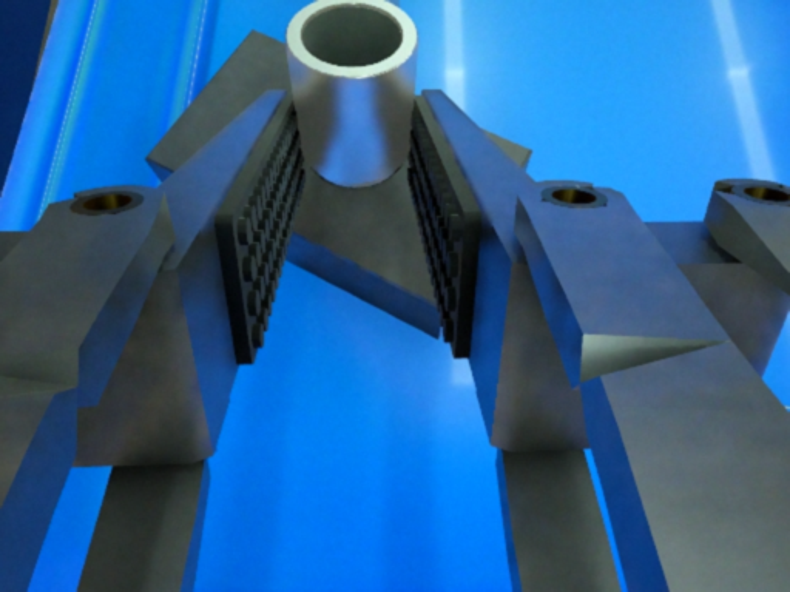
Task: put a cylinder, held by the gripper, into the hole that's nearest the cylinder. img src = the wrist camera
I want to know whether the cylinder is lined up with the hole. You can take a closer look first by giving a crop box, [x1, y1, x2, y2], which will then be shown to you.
[150, 0, 570, 420]
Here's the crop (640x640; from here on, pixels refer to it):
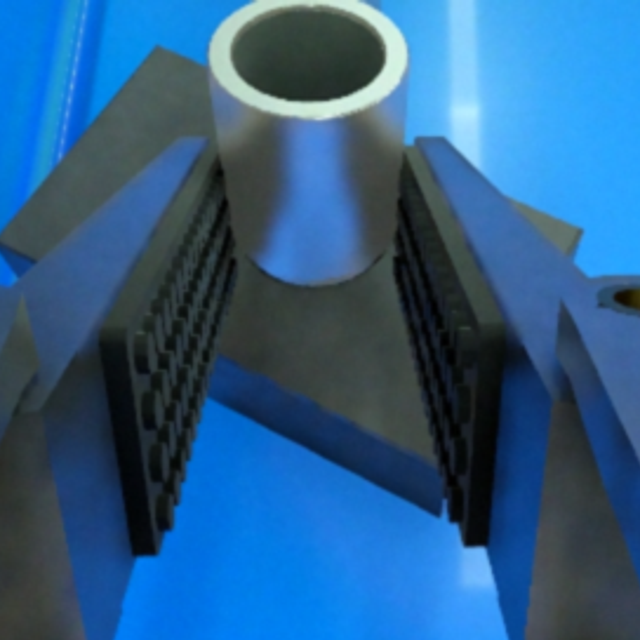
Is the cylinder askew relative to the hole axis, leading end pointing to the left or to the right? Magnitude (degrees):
Left, 4.4°
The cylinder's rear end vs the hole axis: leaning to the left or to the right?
Right
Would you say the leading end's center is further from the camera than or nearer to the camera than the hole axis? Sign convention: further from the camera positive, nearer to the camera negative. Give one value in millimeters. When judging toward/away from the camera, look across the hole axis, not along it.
-11.7
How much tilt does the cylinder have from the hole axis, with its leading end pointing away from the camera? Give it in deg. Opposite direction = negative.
-9.0
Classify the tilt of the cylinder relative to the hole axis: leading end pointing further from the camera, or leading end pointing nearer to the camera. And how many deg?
Nearer, 9.0°
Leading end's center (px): [315, 234]
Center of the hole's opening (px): [315, 218]
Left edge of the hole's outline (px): [234, 229]
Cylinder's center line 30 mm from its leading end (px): [308, 58]
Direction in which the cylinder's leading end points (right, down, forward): [-0.03, 0.51, 0.86]
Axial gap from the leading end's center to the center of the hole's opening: 11.8 mm
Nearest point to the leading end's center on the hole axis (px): [308, 172]
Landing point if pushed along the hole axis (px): [321, 277]
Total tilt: 10.0°
